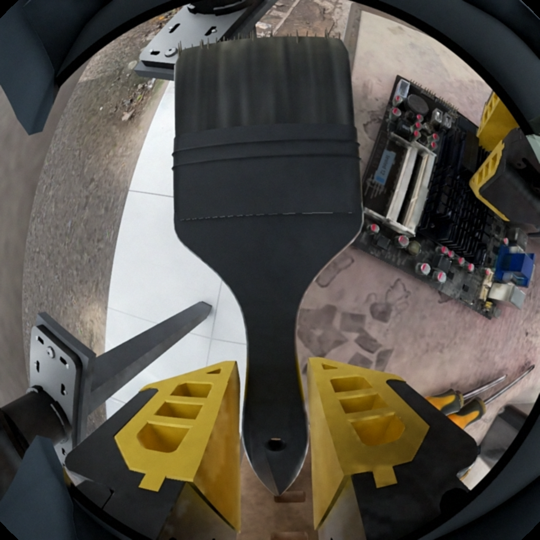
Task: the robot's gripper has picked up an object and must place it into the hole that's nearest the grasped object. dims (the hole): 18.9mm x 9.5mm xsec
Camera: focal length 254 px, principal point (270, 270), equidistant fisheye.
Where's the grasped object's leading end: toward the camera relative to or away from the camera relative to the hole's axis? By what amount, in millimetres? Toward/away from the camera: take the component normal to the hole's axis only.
1 mm toward
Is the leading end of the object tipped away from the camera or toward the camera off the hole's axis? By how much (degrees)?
7 deg away
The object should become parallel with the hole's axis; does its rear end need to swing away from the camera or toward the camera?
away
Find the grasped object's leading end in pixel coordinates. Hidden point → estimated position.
(277, 493)
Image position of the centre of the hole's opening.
(289, 496)
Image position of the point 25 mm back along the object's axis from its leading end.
(277, 471)
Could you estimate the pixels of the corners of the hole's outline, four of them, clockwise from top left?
(274, 491), (305, 490), (306, 502), (273, 502)
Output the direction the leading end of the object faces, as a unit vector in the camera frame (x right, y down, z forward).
[0.04, 0.99, 0.17]
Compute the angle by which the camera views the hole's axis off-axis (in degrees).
36
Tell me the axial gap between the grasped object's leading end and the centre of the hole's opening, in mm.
5
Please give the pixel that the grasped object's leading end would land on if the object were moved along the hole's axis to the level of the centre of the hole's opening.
(278, 498)
